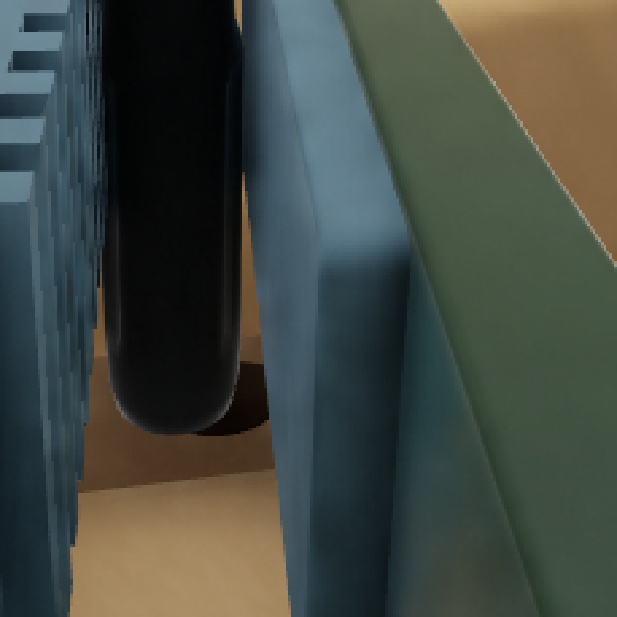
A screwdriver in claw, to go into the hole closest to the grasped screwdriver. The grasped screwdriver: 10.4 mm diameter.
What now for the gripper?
Tilt the screwdriver's back end 8 degrees to the left and 10 degrees away from the viewer, pivoting on its leading end. Move the screwdriver 4 mm to the right and 10 mm away from the viewer. Then slide it straight in.
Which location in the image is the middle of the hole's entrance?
(227, 397)
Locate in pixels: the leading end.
(174, 402)
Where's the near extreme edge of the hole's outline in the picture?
(235, 434)
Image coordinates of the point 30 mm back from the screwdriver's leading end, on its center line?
(168, 57)
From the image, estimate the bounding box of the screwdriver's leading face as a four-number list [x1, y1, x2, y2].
[114, 361, 234, 447]
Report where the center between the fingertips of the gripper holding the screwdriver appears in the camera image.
(168, 12)
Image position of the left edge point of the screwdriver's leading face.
(114, 408)
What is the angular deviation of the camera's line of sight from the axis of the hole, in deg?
57 degrees
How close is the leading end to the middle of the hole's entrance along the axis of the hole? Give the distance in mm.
7 mm
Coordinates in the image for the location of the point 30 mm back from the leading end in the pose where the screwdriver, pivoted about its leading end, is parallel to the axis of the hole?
(101, 39)
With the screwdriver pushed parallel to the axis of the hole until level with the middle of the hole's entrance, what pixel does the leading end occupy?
(190, 482)
